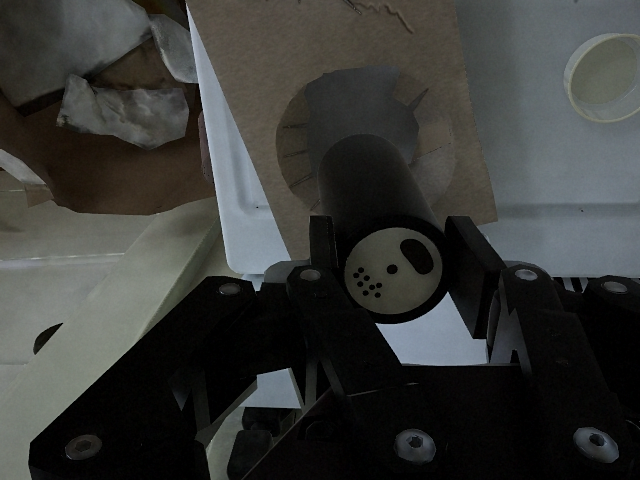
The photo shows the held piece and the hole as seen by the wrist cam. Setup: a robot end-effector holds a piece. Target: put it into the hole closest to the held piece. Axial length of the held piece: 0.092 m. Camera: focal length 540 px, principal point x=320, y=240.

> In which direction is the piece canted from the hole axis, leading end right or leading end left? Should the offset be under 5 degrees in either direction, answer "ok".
Left

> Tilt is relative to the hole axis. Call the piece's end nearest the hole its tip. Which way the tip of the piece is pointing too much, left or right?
It points too much to the left.

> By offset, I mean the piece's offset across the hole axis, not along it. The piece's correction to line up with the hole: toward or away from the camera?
Toward

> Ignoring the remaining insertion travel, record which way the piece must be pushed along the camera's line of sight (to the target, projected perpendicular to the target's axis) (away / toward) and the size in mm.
Toward, 7 mm

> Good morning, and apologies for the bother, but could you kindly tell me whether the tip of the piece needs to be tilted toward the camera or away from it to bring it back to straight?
Toward
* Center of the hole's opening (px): x=364, y=151
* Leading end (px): x=361, y=176
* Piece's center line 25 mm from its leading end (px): x=368, y=196
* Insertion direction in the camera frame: [0.11, -0.49, 0.87]
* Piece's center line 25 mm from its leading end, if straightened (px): x=359, y=200
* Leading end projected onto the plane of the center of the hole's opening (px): x=363, y=166
